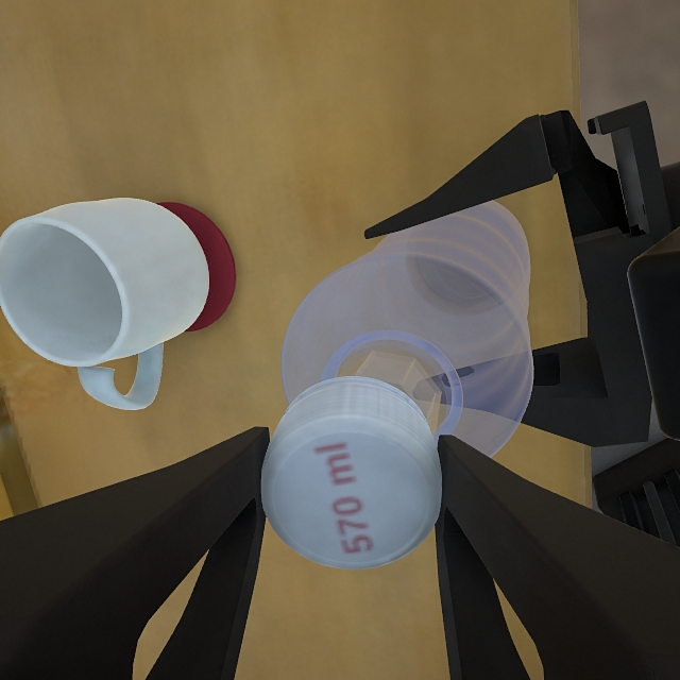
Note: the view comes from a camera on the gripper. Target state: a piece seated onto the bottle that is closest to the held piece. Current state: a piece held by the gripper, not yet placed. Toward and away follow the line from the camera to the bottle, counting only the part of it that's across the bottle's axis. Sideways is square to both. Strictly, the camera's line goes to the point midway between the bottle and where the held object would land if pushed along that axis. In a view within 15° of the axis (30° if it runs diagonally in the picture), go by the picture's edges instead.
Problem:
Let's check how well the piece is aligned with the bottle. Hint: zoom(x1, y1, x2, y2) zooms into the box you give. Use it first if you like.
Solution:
zoom(250, 330, 500, 580)
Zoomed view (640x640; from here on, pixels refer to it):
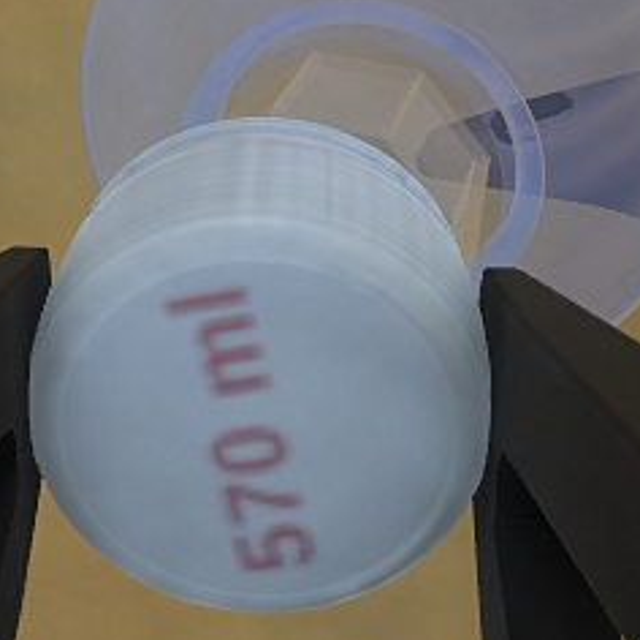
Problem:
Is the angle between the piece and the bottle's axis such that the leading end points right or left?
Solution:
Left
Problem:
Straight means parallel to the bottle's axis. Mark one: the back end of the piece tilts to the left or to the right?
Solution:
right
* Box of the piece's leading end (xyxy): [70, 113, 466, 462]
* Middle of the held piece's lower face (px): (266, 296)
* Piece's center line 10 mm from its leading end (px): (261, 365)
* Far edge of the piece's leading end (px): (188, 446)
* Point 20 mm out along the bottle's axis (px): (259, 358)
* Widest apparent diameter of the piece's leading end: 398 px
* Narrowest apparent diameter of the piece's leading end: 347 px
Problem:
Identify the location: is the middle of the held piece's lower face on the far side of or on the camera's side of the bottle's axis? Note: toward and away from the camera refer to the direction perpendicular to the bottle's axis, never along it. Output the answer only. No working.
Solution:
Camera's side
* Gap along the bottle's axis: 16 mm
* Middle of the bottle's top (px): (318, 246)
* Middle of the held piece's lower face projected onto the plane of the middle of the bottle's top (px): (311, 214)
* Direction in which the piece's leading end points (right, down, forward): [0.06, -0.35, 0.94]
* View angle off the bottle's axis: 30 degrees
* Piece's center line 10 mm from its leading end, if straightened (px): (230, 359)
